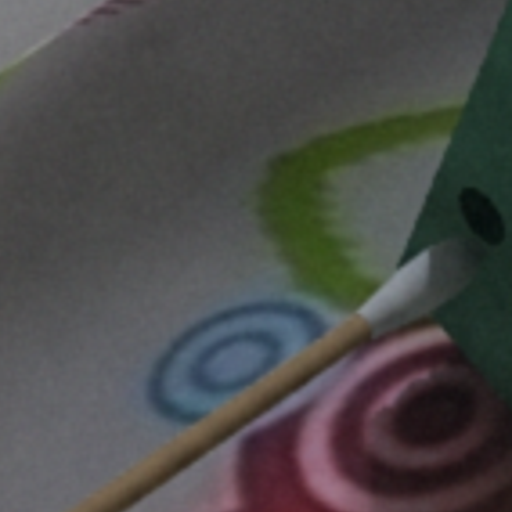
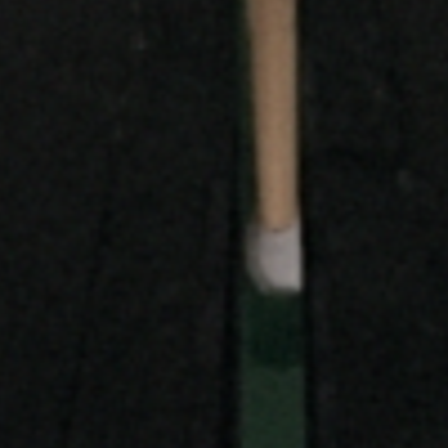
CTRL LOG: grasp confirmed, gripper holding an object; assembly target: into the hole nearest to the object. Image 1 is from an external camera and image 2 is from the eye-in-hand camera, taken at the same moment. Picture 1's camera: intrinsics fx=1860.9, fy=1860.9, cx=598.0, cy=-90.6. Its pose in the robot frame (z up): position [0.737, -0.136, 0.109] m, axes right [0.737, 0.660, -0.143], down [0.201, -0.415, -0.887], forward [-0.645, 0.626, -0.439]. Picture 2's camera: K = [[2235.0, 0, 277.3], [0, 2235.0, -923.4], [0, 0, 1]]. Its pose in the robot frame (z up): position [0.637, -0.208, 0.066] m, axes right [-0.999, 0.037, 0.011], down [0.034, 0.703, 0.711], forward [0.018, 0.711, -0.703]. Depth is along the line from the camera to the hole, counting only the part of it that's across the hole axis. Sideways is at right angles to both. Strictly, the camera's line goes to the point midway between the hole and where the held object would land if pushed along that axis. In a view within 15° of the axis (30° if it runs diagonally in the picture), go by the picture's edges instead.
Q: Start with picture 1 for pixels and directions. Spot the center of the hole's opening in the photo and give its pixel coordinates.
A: [481, 216]
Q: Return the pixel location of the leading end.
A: [479, 245]
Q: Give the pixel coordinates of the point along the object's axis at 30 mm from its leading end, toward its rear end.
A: [163, 466]
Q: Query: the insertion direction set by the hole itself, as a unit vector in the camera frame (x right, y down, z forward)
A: [0.69, -0.41, 0.60]
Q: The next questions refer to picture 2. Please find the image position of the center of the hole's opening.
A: [278, 322]
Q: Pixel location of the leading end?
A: [280, 273]
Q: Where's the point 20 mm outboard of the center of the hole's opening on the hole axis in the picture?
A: [282, 206]
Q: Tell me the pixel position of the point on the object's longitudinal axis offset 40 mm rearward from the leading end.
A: [271, 19]
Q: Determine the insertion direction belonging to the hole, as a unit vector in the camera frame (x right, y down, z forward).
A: [-0.01, 0.70, 0.71]
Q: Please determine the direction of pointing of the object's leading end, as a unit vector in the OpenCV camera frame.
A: [0.01, 0.69, 0.73]
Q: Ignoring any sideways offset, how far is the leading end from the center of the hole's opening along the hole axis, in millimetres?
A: 0.7 mm
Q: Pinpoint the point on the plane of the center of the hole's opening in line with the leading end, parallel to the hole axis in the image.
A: [279, 277]
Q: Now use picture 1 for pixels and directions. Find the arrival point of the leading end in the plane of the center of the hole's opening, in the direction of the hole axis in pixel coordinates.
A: [486, 240]
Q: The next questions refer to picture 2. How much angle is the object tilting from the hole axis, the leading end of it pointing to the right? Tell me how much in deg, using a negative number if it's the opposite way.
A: 1
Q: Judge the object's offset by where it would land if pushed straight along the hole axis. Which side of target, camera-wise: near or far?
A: Far.
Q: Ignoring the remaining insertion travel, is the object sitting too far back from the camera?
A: Yes.
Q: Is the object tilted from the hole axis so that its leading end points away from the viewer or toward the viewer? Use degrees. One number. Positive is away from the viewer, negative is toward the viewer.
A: 1
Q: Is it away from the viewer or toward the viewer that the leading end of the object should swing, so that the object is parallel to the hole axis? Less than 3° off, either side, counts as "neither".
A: neither
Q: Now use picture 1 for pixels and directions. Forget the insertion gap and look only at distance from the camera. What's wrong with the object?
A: Too far from the camera.
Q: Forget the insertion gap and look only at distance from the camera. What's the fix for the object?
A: Move it toward the camera.
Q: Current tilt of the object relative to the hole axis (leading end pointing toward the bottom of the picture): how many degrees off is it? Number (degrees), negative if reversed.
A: 0
